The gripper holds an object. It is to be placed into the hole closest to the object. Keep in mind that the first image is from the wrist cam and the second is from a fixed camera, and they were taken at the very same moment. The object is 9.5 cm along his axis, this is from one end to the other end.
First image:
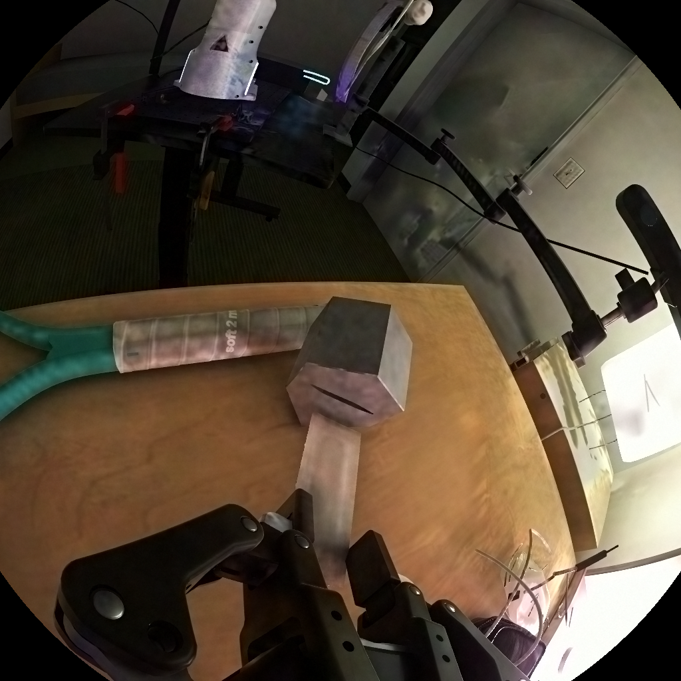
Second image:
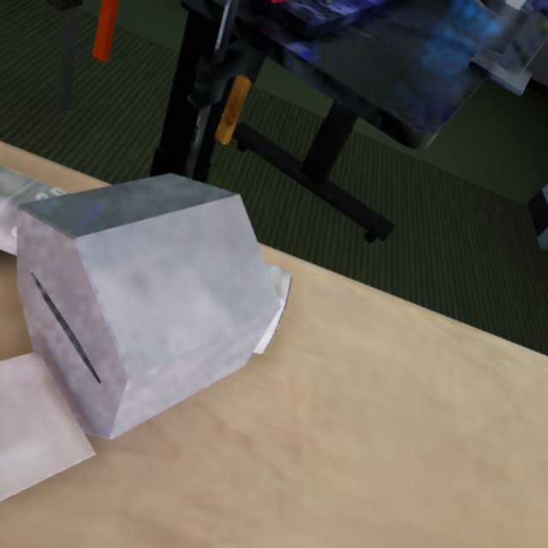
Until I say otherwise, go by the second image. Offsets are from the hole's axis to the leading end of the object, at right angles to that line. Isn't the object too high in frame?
No
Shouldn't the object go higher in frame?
Yes
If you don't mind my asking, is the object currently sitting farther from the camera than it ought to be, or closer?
farther
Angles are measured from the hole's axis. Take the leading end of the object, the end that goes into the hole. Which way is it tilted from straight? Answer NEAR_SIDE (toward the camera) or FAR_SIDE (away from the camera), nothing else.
FAR_SIDE
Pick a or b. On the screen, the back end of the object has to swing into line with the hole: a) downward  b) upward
a
